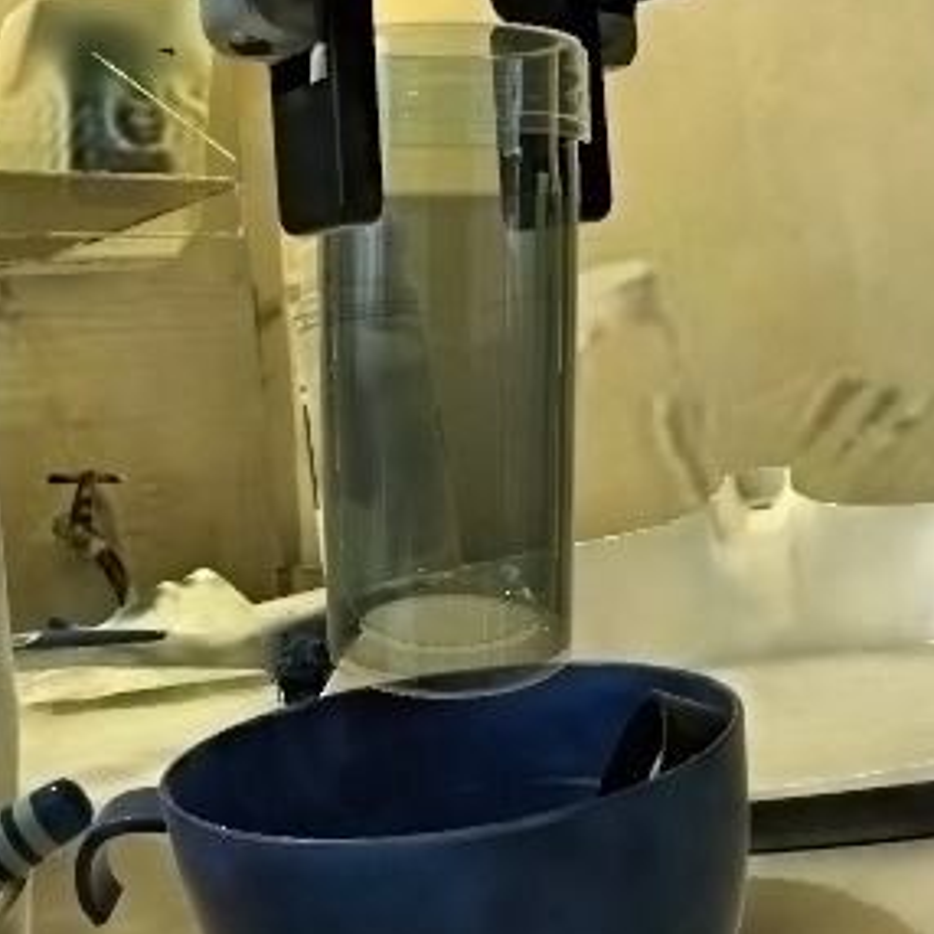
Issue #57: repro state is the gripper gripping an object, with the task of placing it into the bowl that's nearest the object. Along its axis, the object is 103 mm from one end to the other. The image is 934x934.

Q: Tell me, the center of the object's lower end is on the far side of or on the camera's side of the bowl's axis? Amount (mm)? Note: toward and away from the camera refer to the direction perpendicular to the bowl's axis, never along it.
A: Hard to tell from this view: probably between 9 mm to the camera's side and 2 mm to the far side. I'd look again from closer, or from another side.

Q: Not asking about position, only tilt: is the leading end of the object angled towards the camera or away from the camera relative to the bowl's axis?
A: Away

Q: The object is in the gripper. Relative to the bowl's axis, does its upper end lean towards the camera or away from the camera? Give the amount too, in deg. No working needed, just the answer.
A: Towards, 10°

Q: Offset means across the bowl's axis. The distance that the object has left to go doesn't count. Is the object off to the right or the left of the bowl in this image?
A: The right

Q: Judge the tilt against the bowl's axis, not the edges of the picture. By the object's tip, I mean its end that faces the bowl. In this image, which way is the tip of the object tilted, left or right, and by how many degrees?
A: Left, 7 degrees
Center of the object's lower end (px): (450, 654)
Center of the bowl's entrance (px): (448, 734)
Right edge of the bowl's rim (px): (726, 689)
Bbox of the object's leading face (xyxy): [330, 615, 571, 701]
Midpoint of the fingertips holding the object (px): (452, 235)
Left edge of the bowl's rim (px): (169, 769)
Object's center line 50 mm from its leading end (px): (448, 367)
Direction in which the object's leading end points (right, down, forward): [-0.01, 0.98, 0.22]
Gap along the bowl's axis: 16 mm
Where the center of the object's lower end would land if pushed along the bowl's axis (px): (463, 741)
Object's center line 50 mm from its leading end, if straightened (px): (411, 367)
